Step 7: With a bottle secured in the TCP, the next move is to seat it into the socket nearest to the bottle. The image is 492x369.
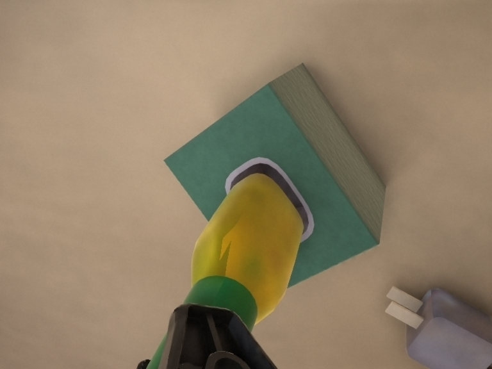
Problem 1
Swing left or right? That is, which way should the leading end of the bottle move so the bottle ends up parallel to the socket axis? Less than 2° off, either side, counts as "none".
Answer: right

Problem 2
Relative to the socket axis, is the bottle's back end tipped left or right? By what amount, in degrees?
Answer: right, 4°

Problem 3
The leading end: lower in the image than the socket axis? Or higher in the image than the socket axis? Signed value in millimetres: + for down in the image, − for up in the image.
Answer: -0.4

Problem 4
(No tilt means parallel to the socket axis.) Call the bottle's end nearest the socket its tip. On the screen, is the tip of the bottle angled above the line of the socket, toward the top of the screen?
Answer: Yes

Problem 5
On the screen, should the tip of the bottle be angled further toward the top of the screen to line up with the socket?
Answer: No

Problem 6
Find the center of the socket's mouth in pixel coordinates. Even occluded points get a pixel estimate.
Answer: (268, 205)

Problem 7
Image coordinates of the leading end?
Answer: (267, 209)

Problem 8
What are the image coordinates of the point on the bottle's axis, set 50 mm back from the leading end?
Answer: (229, 292)

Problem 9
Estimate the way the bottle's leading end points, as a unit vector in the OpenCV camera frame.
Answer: [0.24, -0.39, 0.89]

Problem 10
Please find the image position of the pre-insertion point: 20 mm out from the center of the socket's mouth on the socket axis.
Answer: (252, 229)

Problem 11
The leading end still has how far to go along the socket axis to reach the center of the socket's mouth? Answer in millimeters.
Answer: 4.3 mm

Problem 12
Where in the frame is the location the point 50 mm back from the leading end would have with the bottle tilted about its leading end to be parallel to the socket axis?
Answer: (217, 284)

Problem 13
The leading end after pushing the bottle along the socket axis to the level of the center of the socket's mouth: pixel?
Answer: (270, 205)

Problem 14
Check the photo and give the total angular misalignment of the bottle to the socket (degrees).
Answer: 5°
